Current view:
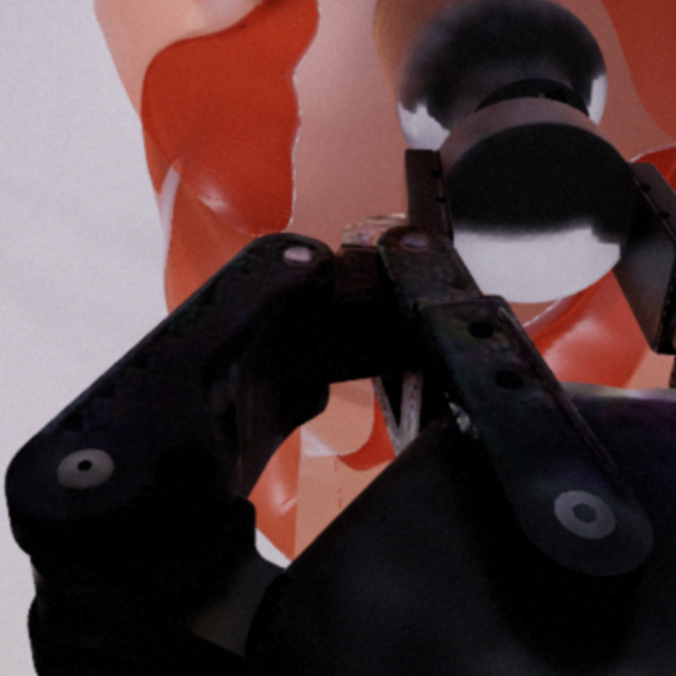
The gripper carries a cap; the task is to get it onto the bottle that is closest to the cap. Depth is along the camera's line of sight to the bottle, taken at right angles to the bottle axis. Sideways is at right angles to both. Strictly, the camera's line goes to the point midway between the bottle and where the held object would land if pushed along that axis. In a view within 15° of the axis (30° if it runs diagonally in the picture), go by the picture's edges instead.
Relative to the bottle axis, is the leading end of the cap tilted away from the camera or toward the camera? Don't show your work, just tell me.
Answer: away

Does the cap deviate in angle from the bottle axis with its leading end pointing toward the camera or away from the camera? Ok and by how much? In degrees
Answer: away, 7 deg

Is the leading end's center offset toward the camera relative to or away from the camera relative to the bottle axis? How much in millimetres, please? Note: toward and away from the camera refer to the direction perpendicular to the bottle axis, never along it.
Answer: toward, 6.0 mm
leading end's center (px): (522, 186)
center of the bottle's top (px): (527, 138)
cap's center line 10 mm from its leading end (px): (531, 207)
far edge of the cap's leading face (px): (564, 256)
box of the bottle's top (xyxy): [464, 78, 591, 194]
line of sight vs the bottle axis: 31 deg
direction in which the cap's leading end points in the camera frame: [0.04, -0.39, 0.92]
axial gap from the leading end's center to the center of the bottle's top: 26.0 mm
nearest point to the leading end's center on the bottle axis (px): (562, 191)
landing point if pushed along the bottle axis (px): (492, 134)
